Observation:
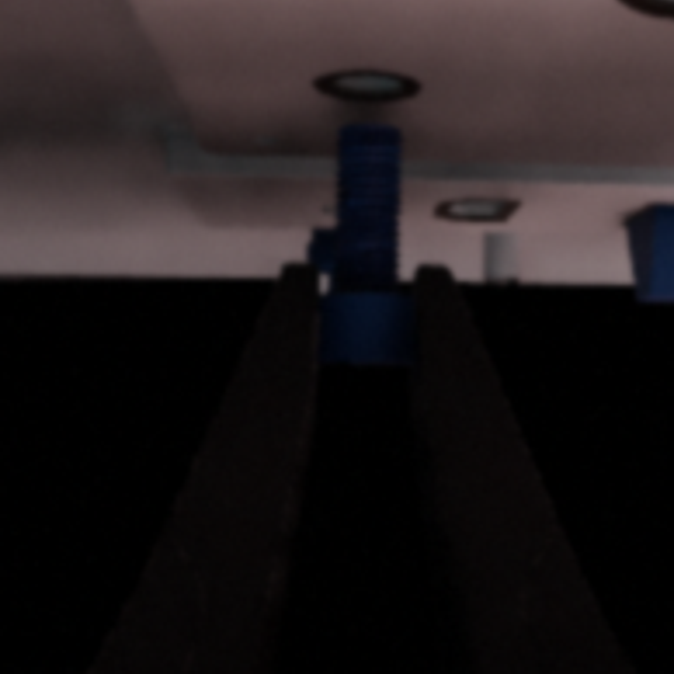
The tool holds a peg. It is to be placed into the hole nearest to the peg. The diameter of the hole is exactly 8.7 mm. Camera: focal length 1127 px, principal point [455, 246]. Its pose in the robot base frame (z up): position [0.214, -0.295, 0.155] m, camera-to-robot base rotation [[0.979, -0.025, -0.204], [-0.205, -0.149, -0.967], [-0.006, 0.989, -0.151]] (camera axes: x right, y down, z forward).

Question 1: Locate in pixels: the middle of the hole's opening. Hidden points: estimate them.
[367, 86]
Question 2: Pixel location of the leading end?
[370, 131]
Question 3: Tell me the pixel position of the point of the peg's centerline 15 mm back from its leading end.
[367, 253]
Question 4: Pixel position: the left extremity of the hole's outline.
[330, 85]
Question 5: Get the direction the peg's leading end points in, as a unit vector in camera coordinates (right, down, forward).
[0.01, -0.99, 0.12]
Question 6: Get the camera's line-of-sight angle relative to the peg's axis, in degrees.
77
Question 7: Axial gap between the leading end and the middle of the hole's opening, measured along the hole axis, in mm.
4.7 mm
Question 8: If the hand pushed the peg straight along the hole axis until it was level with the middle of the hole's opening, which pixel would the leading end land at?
[370, 94]
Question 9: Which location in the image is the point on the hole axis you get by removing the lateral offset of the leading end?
[367, 124]
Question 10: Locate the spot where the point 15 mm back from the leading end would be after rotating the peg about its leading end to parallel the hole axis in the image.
[368, 252]
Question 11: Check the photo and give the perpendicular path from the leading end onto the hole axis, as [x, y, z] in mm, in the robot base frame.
[0.5, 3.1, 0.0]
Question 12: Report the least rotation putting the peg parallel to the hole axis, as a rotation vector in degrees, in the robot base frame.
[-1, 1, 0]
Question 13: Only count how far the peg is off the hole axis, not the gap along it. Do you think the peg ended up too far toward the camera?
No
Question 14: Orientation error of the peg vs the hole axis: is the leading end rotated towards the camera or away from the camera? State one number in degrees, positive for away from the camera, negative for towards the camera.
-2
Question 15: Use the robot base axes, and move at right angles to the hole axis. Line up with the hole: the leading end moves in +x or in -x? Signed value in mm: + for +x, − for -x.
+0.5
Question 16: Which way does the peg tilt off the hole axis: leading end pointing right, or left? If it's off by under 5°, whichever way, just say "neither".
neither
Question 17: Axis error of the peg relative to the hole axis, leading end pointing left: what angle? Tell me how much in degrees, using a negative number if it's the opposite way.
0
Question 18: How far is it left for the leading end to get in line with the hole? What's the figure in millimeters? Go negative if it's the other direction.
+0.4
